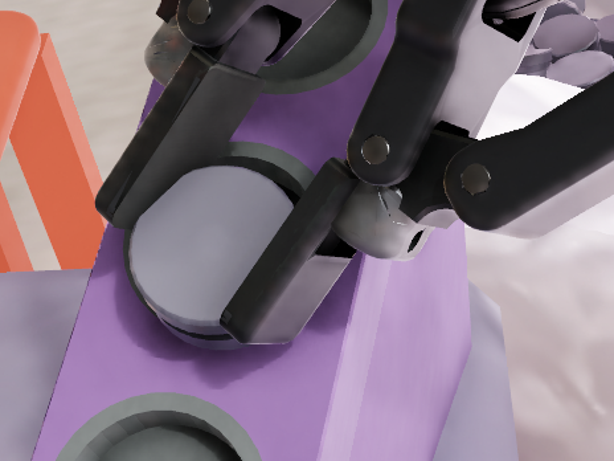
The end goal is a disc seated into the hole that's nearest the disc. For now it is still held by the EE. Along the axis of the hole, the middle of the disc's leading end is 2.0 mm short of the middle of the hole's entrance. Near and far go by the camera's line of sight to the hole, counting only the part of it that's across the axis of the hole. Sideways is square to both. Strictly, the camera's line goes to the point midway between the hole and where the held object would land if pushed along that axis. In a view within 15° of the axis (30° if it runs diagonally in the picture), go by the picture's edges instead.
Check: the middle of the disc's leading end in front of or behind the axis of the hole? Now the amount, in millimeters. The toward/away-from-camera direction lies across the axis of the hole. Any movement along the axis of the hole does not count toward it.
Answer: 9 mm in front
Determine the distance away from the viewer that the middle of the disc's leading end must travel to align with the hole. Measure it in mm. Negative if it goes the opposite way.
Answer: 9
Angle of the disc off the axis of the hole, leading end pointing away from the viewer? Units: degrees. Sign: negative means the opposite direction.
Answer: 1
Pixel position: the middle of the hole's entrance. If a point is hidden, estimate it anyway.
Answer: (227,235)
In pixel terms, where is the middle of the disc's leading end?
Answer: (229,273)
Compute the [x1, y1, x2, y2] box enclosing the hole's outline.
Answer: [140, 156, 316, 319]
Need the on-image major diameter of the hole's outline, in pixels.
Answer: 181
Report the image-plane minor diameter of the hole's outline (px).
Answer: 159
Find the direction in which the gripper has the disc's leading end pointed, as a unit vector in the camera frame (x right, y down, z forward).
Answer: [0.16, 0.47, 0.87]
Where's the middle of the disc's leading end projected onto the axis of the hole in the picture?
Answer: (225,231)
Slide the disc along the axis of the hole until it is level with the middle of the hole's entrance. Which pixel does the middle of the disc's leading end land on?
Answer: (231,277)
